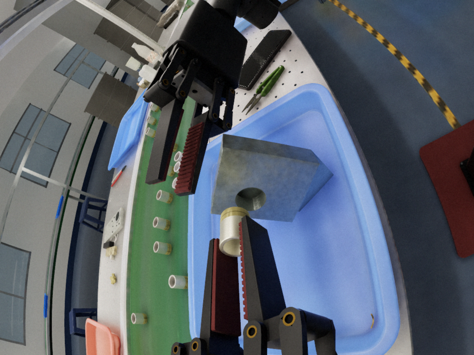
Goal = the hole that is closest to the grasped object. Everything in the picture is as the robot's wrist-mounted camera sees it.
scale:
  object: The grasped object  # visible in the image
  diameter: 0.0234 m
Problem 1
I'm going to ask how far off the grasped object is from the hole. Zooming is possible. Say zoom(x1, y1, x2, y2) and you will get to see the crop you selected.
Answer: zoom(170, 140, 280, 250)
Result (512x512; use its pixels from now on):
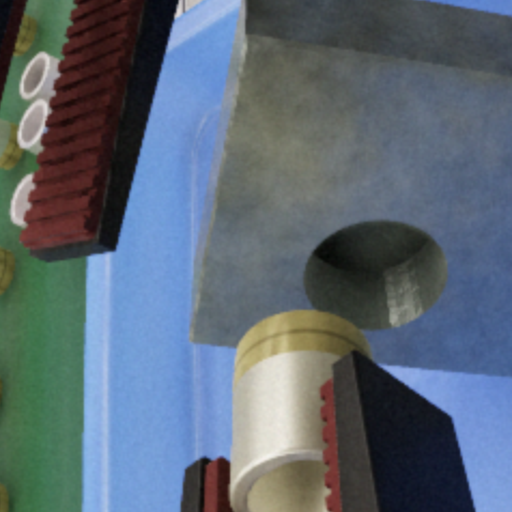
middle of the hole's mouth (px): (376, 277)
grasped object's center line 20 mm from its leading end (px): (306, 450)
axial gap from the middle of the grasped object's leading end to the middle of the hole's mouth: 27.6 mm
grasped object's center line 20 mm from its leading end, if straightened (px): (308, 451)
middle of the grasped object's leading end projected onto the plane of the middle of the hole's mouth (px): (298, 256)

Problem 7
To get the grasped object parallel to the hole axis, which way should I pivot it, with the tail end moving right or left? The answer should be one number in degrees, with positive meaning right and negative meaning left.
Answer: 0.9

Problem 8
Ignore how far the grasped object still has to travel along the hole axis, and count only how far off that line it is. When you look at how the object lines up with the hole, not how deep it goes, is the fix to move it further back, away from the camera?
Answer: Yes

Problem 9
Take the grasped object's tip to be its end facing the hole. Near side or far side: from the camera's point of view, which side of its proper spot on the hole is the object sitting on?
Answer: Near side
